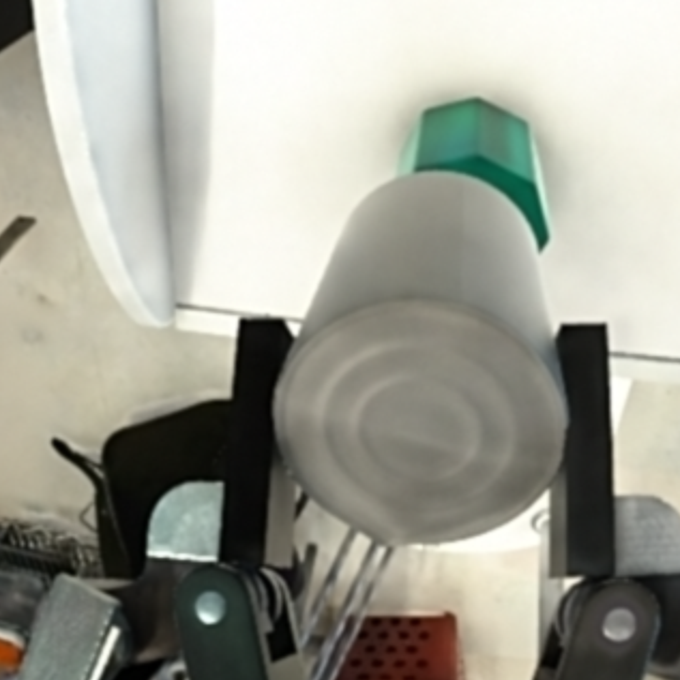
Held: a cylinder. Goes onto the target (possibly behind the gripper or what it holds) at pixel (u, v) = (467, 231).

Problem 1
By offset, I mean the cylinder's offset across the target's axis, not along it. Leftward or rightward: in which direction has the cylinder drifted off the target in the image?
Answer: Leftward
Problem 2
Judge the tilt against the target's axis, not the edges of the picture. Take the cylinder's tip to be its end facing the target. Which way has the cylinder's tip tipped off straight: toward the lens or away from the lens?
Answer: Away from the lens, by 9°.
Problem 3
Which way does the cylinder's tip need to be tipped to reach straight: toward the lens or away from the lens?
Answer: Toward the lens, by 9°.
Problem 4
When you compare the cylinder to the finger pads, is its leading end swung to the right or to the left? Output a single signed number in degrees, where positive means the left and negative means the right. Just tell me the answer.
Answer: -1
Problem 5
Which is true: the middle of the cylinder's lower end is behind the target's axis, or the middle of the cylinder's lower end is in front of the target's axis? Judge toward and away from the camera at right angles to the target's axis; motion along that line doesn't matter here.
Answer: In front
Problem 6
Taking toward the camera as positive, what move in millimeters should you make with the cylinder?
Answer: -8.3 mm
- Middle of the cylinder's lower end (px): (436, 268)
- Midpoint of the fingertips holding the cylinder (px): (424, 327)
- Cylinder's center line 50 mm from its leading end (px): (423, 392)
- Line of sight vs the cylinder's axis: 23°
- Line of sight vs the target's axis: 30°
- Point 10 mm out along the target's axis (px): (467, 252)
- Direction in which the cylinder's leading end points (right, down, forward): [0.14, -0.38, 0.91]
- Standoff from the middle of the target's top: 30.9 mm
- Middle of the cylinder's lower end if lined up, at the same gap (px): (465, 302)
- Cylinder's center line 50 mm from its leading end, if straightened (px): (420, 433)
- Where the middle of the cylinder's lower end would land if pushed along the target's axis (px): (442, 199)
